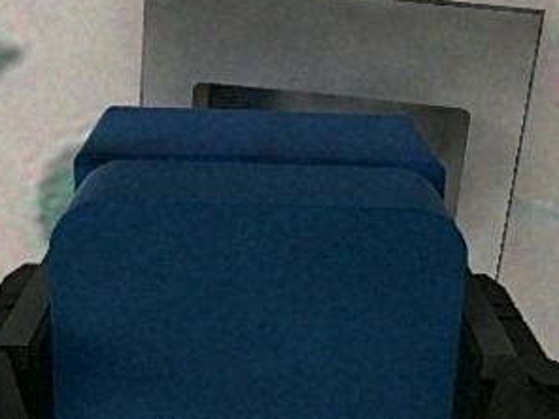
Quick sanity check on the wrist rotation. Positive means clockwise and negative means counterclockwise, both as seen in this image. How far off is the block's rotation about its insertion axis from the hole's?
-3°
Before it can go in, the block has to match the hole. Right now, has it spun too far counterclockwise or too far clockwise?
counterclockwise
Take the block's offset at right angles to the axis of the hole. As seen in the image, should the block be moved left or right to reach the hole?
Right
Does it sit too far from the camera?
No.
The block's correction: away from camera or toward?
Away from the camera.
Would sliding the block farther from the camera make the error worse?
No
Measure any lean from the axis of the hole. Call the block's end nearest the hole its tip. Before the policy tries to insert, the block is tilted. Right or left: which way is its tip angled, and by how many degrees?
Left, 4 degrees
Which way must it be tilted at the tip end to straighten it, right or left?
right
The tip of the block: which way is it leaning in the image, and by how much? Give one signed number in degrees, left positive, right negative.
4°
